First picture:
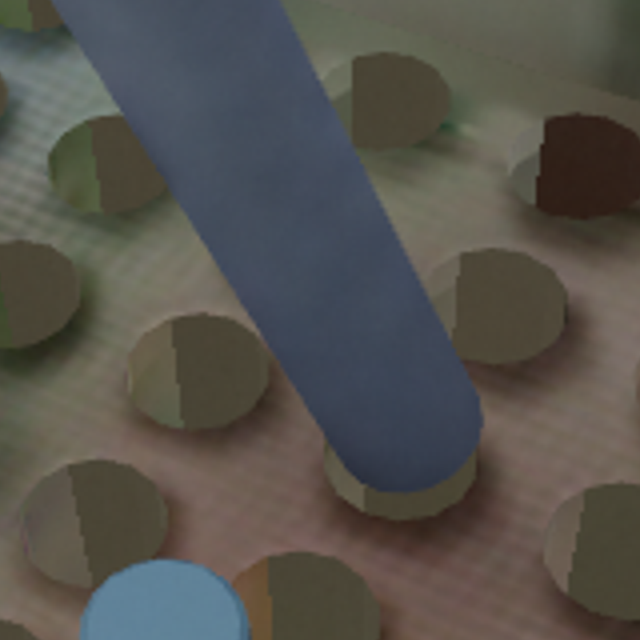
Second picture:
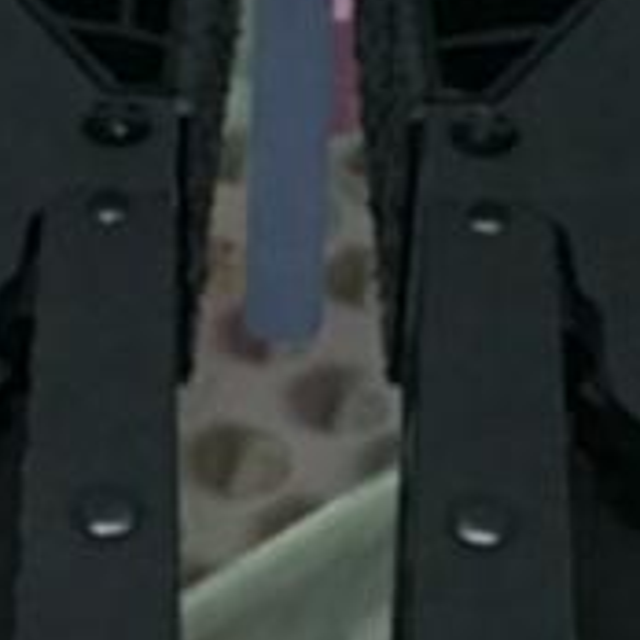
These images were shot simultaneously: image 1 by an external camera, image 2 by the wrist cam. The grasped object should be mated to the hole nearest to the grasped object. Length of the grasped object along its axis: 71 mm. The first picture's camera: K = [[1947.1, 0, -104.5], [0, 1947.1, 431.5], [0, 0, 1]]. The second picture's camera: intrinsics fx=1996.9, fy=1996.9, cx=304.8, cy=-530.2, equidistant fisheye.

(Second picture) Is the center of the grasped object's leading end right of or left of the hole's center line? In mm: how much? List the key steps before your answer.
Lower end at (282, 322), hole at (280, 332)
Gap along the axis ≈ 2.4 mm
Pushed straight in, it lands at (282, 336)
Its miss has a component of 2.1 px right
Scale that way ≈ 9.14 px/mm
Offset = 2.1 / 9.14 = 0.2 mm
Final answer: right, 0.2 mm

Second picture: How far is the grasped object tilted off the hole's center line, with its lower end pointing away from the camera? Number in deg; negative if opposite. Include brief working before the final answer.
If it were straight, the grasped object would be seen about 40° from end-on
It's seen about 57° from end-on
Its rear end leans 57 - 40 = 17° away from the camera, so its lower end points toward the camera
Final answer: -17

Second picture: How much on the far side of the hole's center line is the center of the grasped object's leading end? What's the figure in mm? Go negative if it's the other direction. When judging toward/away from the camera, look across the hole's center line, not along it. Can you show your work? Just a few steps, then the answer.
The second picture: lower end at (282, 322), hole at (280, 332)
The first picture: lower end at (407, 426), hole at (400, 455)
Let g be the gap along the axis, d the offset away from the second picture's camera, and s the offset to the right in the second picture
s ≈ 0.2 mm
In the second picture it looks 1.2 mm out along the axis: 0.64 g + 0.77 d = 1.2
In the first picture it looks 1.7 mm out along the axis: 0.55 g - 0.38 d + 0.75 s = 1.7
Solving: g = 2.5 mm, d = -0.5 mm
Final answer: -0.5
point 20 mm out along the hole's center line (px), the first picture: (410, 237)
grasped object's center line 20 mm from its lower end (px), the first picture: (306, 246)
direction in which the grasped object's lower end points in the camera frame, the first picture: [0.46, 0.45, 0.77]
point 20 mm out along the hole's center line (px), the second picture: (283, 211)
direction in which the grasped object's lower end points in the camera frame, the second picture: [-0.03, 0.99, 0.14]
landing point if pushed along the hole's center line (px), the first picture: (406, 449)

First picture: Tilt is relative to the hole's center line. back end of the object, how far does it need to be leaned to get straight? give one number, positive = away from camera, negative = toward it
+7°

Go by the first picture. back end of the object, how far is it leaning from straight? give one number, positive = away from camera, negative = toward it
-7°
